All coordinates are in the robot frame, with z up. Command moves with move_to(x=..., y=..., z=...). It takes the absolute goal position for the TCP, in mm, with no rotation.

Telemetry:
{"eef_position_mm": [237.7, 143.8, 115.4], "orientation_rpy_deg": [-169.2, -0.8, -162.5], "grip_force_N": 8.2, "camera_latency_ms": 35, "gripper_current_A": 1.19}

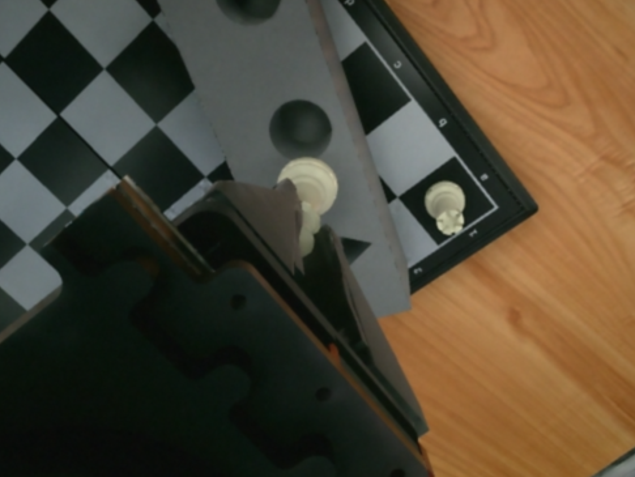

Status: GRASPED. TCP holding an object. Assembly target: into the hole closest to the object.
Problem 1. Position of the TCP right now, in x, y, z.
[237.7, 143.8, 115.4]
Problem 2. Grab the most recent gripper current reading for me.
1.19 A
